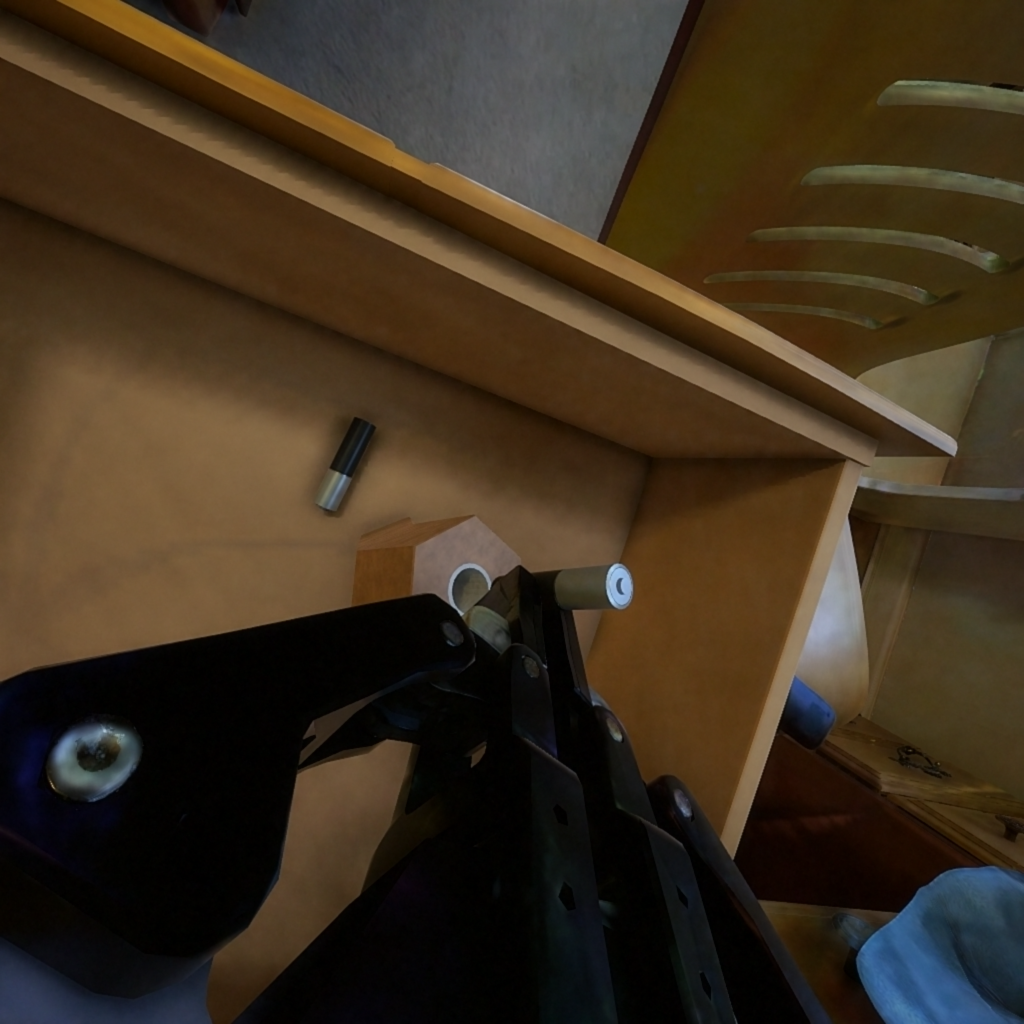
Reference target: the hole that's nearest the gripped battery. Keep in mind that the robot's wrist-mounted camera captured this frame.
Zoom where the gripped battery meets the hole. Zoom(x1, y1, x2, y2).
zoom(410, 480, 640, 710)
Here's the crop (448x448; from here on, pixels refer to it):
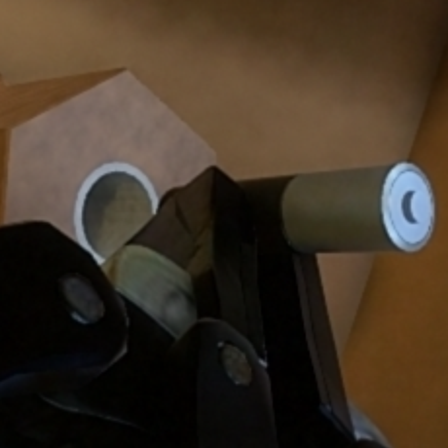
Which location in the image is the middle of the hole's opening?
[118, 216]
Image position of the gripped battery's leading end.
[179, 220]
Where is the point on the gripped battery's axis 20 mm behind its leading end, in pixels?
[274, 215]
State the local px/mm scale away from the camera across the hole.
4.6
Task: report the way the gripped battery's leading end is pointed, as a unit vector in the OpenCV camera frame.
[-0.67, 0.16, 0.73]
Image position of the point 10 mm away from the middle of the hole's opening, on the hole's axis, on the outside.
[154, 217]
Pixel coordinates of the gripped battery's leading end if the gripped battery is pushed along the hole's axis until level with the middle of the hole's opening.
[90, 216]
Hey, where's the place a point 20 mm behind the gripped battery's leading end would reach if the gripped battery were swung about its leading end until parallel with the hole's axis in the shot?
[273, 225]
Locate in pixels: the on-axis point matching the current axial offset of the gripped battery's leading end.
[208, 220]
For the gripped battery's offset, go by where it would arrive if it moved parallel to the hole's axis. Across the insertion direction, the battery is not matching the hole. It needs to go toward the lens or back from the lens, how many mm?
Back from the lens, 5.9 mm.
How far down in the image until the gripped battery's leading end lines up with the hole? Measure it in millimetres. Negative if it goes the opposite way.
-0.3
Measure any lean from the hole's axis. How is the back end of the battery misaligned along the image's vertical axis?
Tilted up
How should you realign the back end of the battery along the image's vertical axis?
Tilt it down
